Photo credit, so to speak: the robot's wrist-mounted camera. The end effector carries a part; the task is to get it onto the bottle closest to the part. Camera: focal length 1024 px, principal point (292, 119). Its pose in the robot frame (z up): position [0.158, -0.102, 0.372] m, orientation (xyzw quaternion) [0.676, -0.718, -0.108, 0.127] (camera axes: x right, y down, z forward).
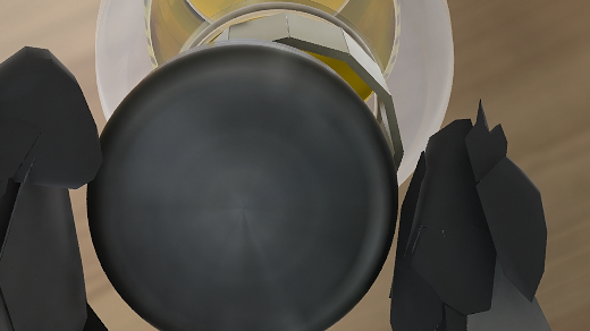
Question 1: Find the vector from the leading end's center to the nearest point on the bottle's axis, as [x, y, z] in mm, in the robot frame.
[1.8, -6.4, 0.0]
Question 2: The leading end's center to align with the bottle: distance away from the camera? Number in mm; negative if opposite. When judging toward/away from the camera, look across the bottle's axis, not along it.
-2.0
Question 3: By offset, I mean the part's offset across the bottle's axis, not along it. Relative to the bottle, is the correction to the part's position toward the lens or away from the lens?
Toward the lens
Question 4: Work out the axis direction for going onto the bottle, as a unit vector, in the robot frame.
[0.00, 0.00, -1.00]
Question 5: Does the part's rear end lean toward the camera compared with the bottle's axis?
yes
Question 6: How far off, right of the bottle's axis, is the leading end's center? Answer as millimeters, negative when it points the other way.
-6.3
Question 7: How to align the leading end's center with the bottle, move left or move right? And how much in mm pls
6.3 mm right
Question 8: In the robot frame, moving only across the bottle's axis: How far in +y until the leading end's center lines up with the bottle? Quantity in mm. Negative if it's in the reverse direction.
-6.4
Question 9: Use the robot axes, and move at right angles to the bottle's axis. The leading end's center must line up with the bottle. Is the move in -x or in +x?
+x
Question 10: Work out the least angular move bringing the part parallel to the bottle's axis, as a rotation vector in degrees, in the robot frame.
[-1, -12, 0]
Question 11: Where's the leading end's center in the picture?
(244, 180)
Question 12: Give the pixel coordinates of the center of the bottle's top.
(286, 151)
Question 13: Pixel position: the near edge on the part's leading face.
(239, 38)
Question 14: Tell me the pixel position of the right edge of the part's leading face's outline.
(385, 175)
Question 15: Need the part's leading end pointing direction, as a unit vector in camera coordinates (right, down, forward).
[-0.04, -0.12, 0.99]
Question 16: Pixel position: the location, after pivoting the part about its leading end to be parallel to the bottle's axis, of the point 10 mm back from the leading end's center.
(243, 208)
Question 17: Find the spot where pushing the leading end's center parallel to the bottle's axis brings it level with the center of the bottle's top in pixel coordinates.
(244, 165)
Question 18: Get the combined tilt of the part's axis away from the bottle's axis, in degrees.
12
